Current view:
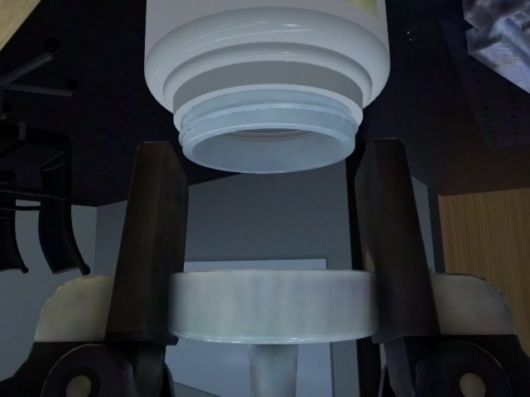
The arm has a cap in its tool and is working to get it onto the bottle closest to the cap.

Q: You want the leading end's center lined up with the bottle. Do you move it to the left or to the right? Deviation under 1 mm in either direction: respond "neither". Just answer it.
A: neither
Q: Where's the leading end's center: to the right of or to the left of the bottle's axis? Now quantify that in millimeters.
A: 0.1 mm right
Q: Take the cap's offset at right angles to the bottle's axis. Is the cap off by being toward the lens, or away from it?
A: Away from the lens, 3.7 mm.
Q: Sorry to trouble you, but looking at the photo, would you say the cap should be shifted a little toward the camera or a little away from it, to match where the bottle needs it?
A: toward
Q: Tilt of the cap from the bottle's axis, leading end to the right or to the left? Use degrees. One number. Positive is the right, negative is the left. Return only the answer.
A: 0.9
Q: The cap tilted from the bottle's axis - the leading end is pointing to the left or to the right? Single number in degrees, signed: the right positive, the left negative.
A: 0.9
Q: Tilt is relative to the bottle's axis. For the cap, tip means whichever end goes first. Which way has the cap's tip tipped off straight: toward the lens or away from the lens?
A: Away from the lens, by 4.8°.
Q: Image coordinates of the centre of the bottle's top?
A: (268, 154)
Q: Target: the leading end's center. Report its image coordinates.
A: (272, 274)
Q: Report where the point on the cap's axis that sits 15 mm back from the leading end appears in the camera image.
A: (272, 354)
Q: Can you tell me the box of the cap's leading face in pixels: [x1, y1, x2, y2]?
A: [169, 268, 375, 277]
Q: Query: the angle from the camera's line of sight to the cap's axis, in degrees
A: 87.5
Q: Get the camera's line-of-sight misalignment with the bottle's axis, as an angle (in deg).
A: 74.0
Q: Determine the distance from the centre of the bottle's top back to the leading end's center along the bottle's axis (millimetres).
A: 23.7
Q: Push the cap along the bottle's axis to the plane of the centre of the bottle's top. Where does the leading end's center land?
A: (269, 159)
